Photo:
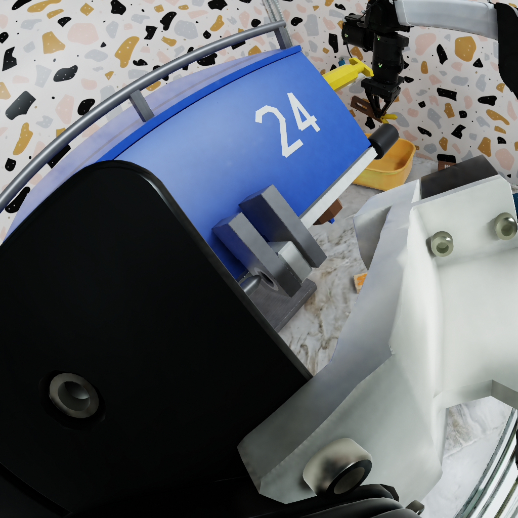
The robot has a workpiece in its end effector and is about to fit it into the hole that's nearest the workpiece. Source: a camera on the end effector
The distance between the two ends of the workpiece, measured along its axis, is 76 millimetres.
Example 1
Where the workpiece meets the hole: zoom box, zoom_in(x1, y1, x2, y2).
zoom_in(200, 230, 300, 330)
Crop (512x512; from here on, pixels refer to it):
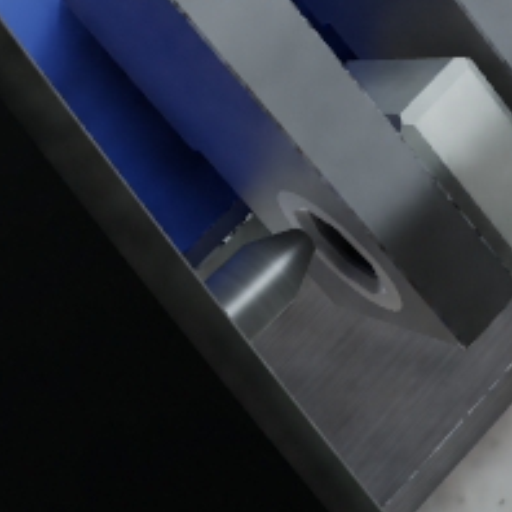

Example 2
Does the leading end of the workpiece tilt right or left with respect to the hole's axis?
right

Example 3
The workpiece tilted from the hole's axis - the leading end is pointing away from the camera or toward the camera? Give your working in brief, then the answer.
If it were straight, the workpiece would be seen about 77° from end-on
It's seen about 72° from end-on
Its tail end leans 77 - 72 = 5° toward the camera, so its leading end points away from the camera
So: away

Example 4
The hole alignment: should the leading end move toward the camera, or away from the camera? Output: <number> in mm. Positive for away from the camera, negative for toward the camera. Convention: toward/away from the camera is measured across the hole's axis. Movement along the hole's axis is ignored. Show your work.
Leading end at (306, 237), hole at (339, 251)
Gap along the axis ≈ 1.7 mm
Pushed straight in, it lands at (318, 224)
Its miss has a component of 4.8 px toward the camera
Scale that way ≈ 2.44 px/mm
Offset = 4.8 / 2.44 = 2.0 mm
So: 2.0
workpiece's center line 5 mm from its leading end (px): (268, 272)
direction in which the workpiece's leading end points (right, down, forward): [0.69, -0.63, 0.35]
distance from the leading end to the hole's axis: 3.7 mm
